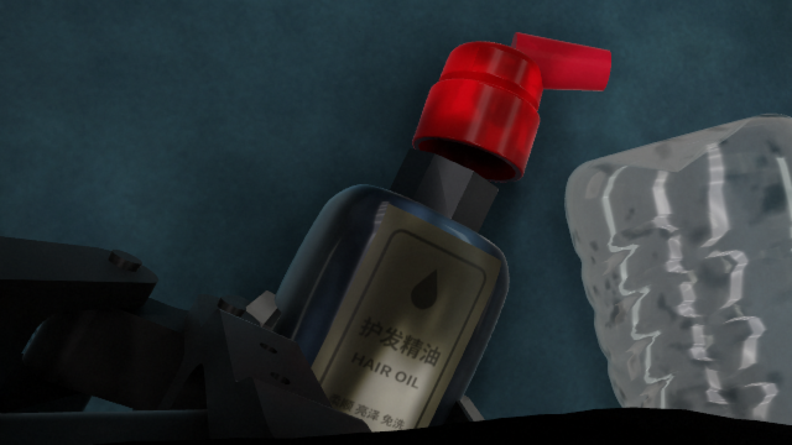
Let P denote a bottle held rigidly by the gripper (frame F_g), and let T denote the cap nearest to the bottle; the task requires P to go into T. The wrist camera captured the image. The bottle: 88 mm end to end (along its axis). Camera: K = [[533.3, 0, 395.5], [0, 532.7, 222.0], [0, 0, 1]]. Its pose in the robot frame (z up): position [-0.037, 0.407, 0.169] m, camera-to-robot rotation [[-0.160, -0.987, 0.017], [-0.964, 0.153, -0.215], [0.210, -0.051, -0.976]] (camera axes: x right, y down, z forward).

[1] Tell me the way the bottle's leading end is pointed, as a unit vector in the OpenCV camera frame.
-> [0.44, -0.90, 0.05]
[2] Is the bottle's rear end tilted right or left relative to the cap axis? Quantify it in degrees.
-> 7 deg left
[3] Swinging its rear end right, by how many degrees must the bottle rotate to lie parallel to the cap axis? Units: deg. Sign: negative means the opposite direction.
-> 7
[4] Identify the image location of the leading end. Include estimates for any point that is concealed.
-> [453, 172]
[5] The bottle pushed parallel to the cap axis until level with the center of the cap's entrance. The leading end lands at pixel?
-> [461, 149]
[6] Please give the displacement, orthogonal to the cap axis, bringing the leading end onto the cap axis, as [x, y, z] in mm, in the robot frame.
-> [-2.3, -3.9, -7.9]
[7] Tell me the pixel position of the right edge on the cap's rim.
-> [515, 176]
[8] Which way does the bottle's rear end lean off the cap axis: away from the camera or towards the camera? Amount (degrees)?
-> 4 deg away
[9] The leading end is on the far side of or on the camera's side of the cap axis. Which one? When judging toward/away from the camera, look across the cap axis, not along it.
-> Camera's side
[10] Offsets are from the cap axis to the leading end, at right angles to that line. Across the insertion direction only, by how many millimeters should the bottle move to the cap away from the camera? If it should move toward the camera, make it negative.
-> +8.8 mm
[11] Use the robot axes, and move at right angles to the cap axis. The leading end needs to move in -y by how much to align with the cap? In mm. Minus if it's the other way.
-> 3.9
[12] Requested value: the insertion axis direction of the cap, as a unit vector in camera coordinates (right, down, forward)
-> [0.32, -0.94, 0.13]
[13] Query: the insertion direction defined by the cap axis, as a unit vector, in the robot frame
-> [0.88, -0.48, -0.02]
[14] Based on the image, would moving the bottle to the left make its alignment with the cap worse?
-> Yes
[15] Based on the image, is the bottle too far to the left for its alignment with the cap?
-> Yes
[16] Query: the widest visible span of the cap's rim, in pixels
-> 102
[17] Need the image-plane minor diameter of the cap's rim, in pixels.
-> 29
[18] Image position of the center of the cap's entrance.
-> [466, 160]
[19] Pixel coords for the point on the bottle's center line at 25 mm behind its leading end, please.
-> [411, 260]
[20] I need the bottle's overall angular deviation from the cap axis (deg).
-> 9
